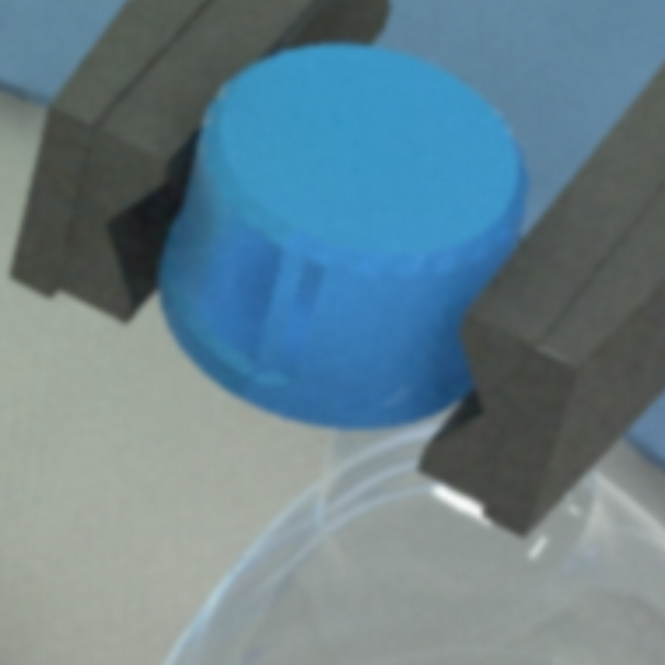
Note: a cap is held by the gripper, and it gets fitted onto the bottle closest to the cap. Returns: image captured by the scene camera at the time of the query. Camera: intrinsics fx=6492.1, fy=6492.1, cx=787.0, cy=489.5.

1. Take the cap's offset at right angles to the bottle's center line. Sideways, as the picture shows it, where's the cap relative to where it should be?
Too far left
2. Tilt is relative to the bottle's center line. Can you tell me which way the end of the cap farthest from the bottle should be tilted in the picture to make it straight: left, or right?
Left
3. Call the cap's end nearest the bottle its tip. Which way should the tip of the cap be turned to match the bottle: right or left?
Right
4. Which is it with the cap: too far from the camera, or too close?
Too far from the camera, 14.3 mm.
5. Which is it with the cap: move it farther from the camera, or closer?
Move it closer to the camera, 14.3 mm.
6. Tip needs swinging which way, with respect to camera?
Away from the camera.
